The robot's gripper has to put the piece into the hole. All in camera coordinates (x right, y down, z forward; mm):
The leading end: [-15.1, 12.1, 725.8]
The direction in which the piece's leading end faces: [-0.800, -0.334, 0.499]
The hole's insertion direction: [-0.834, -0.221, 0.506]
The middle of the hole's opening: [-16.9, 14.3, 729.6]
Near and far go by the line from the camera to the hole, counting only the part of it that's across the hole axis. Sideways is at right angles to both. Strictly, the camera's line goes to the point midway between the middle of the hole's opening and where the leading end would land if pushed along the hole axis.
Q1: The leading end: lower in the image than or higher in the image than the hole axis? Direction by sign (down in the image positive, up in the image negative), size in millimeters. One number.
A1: -2
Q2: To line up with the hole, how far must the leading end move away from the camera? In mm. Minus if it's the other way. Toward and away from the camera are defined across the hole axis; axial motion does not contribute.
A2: 3
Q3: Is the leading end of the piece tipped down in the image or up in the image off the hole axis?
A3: Up
